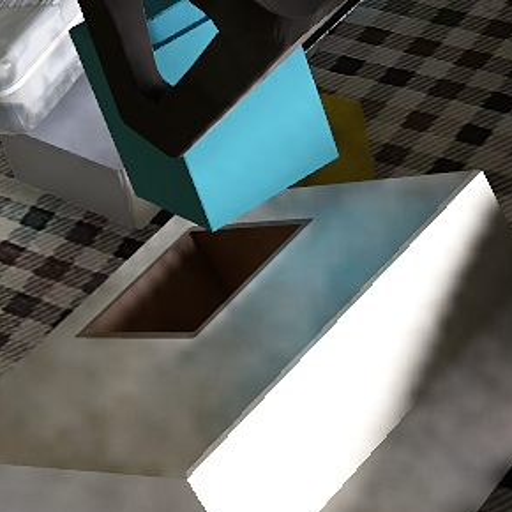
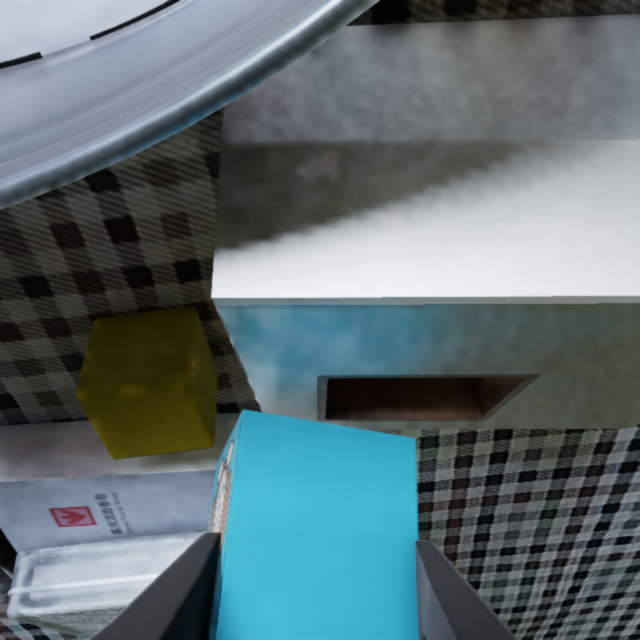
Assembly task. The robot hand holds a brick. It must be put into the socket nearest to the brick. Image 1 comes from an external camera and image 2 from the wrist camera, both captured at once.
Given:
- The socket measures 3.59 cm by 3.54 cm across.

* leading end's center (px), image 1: (235, 176)
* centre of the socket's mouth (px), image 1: (192, 278)
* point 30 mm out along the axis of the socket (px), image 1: (119, 154)
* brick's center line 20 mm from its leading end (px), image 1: (204, 90)
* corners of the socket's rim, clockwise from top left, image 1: (82, 333), (190, 231), (305, 222), (194, 332)
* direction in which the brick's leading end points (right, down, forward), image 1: [0.34, 0.82, 0.46]
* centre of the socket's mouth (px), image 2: (413, 401)
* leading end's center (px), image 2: (308, 450)
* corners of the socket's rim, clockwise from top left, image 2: (324, 378), (527, 377), (482, 419), (325, 419)
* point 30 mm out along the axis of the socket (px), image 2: (422, 559)
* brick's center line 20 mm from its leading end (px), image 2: (300, 557)
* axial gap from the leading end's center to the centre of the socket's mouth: 10 mm
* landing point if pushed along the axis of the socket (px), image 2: (309, 400)
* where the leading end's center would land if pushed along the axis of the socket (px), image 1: (258, 217)
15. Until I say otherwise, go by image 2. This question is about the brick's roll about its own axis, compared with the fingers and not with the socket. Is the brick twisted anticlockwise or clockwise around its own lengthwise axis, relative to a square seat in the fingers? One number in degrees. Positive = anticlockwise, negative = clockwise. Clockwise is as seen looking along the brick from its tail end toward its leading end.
-15
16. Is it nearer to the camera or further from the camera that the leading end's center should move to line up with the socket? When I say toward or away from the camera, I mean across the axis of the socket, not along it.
further
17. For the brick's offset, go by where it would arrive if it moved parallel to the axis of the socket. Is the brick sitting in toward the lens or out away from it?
in
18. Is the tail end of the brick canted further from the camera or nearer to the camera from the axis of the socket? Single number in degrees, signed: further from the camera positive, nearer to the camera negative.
-10
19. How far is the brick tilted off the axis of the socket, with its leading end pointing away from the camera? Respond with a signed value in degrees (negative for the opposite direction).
10
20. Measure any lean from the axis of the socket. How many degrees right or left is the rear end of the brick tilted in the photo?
3° left.
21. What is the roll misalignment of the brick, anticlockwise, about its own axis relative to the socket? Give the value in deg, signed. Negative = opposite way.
-15
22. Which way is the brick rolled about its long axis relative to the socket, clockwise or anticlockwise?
clockwise
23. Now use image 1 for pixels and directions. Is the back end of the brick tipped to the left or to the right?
right
